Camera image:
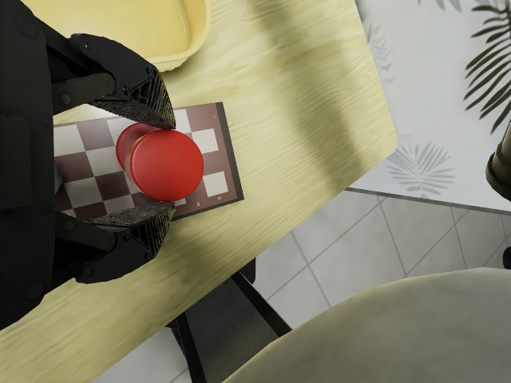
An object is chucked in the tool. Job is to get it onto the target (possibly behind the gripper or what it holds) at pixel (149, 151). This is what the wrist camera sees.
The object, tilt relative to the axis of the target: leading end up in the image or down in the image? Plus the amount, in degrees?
0°
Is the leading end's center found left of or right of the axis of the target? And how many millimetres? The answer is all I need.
7 mm right
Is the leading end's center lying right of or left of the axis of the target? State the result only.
Right
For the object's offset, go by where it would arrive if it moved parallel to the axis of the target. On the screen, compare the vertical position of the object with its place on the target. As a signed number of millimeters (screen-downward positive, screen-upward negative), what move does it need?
-12 mm
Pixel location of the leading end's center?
(159, 165)
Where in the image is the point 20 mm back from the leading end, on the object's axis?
(164, 165)
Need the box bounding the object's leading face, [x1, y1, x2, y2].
[124, 133, 189, 196]
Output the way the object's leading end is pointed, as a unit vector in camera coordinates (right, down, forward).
[-0.54, -0.10, 0.84]
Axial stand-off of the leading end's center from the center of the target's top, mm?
Can't tell exactly when looking along the axis: about 5 to 31 mm. A look from the side would settle it.
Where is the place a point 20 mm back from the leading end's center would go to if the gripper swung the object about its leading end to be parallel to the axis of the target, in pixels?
(161, 165)
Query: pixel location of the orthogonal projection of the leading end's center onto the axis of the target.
(150, 151)
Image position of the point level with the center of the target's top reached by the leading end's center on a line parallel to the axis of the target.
(157, 164)
